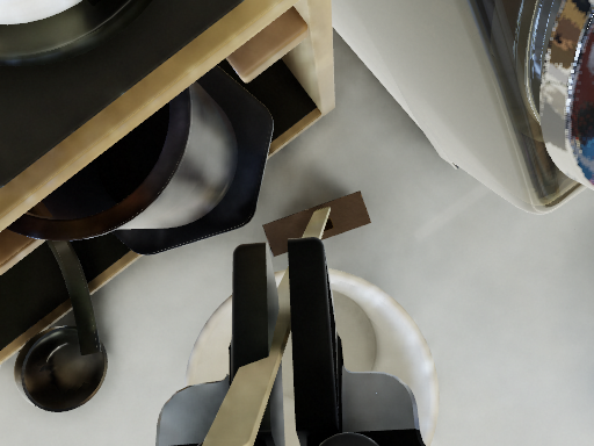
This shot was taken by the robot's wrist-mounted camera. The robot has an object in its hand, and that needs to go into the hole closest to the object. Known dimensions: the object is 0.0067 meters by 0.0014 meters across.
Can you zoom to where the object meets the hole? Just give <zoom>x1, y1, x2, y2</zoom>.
<zoom>260, 140, 380, 260</zoom>
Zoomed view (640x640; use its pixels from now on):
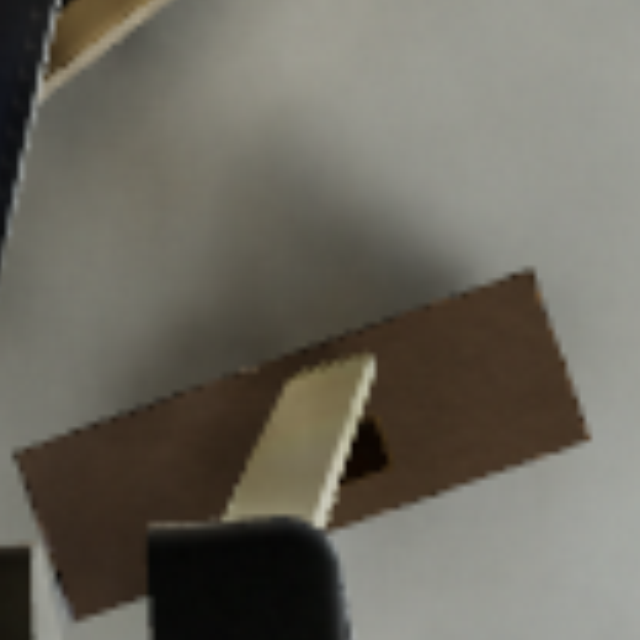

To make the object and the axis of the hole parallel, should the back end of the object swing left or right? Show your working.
Leading end at (333, 370)
50 mm back along its center line: (289, 479)
If it were straight, that would be at (323, 350)
The difference has a component of 33.7 px left
At about 15.53 px/mm, that's 33.7 / 15.53 = 2.2 mm
Its back end leans asin(2.2 / 50) = 3° that way, so its leading end points right
Final answer: right

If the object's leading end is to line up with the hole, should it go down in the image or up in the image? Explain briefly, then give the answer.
Leading end at (333, 370), hole at (325, 461)
Gap along the axis ≈ 3.1 mm
Pushed straight in, it lands at (334, 371)
Its miss has a component of 89.6 px up in the image
Scale that way ≈ 12.9 px/mm
Offset = 89.6 / 12.9 = 6.9 mm
Final answer: down

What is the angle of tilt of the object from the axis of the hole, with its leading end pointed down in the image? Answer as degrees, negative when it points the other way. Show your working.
Leading end at (333, 370)
50 mm back along its center line: (289, 479)
If it were straight, that would be at (323, 350)
The difference has a component of 129.5 px down in the image
At about 15.67 px/mm, that's 129.5 / 15.67 = 8.3 mm
Its back end leans asin(8.3 / 50) = 10° that way, so its leading end points up in the image
Final answer: -10
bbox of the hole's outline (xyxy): [259, 414, 392, 507]
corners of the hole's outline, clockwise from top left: (259, 455), (374, 414), (392, 466), (277, 507)
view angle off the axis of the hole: 1°
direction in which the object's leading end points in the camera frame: [0.09, -0.16, 0.98]
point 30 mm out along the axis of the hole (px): (319, 460)
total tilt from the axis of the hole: 10°
